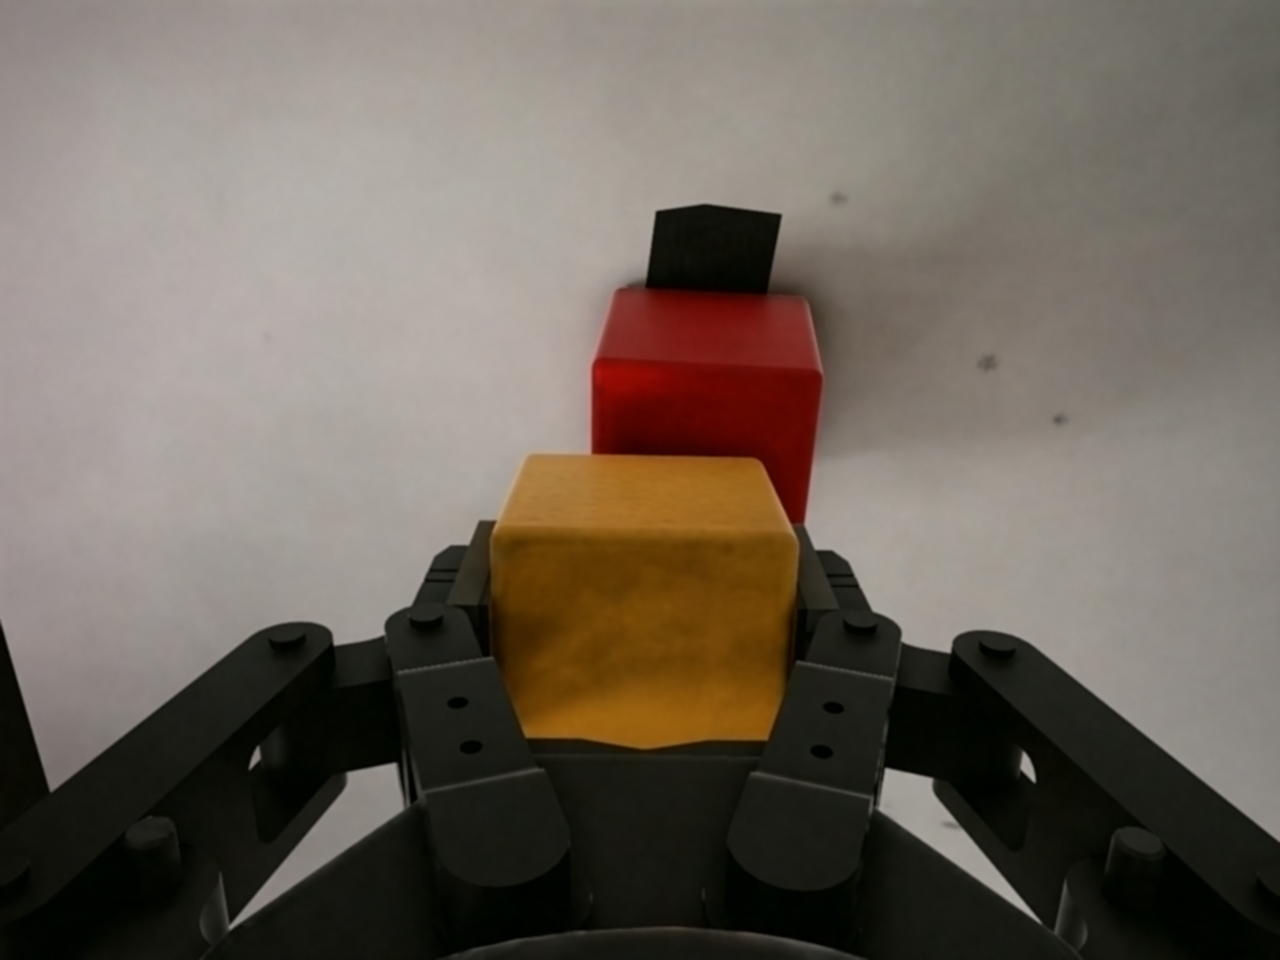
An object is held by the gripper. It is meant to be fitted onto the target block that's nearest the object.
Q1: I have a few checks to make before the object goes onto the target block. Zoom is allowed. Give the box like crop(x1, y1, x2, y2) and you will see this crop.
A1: crop(190, 130, 950, 890)
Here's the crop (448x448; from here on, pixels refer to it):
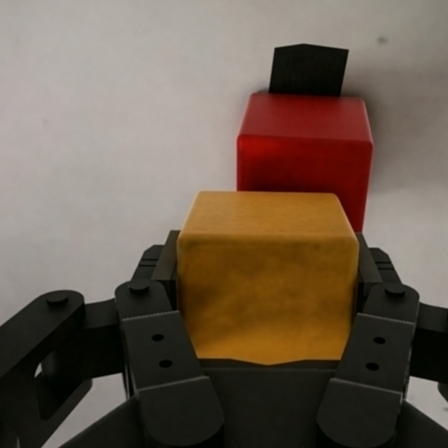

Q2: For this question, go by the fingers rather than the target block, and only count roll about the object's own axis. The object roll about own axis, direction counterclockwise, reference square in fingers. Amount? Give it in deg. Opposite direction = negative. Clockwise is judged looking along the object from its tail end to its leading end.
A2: -0.4

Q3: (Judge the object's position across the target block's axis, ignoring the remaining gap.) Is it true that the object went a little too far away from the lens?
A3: Yes

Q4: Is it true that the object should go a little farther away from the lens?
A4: No

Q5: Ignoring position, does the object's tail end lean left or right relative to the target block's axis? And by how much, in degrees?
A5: right, 3.7°

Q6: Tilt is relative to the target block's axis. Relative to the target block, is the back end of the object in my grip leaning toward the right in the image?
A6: Yes

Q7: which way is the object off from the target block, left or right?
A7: left

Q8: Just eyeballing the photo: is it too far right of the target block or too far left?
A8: It's too far left.

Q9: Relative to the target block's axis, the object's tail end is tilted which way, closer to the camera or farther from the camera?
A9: closer

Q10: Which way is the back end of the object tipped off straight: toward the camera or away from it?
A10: The back end is tipped toward the camera.
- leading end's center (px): [265, 256]
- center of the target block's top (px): [300, 201]
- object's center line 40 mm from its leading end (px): [266, 309]
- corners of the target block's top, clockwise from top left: [236, 137], [373, 144], [358, 259], [236, 251]
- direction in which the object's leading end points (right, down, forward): [0.00, -0.28, 0.96]

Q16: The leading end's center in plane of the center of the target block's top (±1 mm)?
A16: no
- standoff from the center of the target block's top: 17 mm
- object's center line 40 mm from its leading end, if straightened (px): [254, 337]
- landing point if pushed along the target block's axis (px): [268, 230]
